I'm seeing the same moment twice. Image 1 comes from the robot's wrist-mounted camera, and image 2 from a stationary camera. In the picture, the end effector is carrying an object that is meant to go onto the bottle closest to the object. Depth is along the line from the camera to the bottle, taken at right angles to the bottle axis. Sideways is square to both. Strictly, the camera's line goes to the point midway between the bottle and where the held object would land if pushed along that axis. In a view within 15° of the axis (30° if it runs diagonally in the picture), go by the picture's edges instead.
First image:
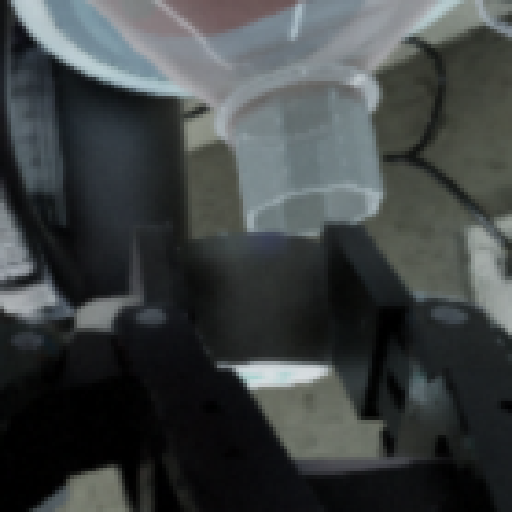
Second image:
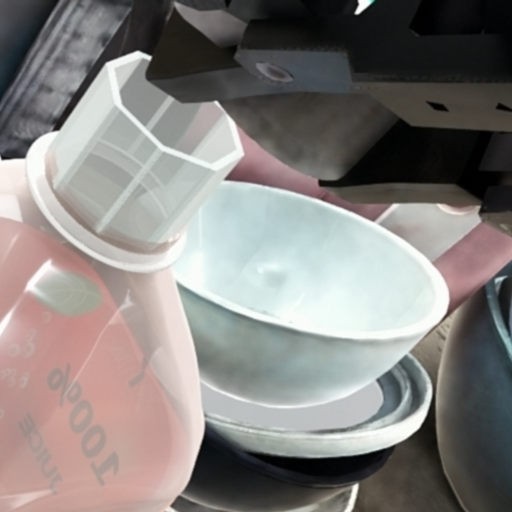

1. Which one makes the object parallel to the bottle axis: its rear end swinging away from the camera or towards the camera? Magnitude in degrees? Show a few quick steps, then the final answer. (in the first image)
If it were straight, the object would be seen about 72° from end-on
It's seen about 73° from end-on
Its rear end leans 73 - 72 = 1° away from the camera, so its leading end points towards the camera
So: towards, 1 degree

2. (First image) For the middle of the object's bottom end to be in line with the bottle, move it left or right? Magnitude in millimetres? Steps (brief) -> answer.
Leading end at [240, 257], bottle at [312, 213]
Gap along the axis ≈ 7.0 mm
Pushed straight on, it lands at [236, 224]
Its miss has a component of 76.8 px left
Scale that way ≈ 5.26 px/mm
Offset = 76.8 / 5.26 = 14.6 mm
So: right, 14.6 mm
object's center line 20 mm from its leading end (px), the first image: [244, 358]
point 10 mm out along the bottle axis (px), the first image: [319, 262]
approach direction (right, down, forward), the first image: [-0.07, -0.97, 0.23]
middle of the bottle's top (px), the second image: [176, 108]
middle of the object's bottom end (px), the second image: [272, 107]
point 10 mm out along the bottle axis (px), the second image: [211, 63]
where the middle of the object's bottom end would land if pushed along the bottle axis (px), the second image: [247, 137]

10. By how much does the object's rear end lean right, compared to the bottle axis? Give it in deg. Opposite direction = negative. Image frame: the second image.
3

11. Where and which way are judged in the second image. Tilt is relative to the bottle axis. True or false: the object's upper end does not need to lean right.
true
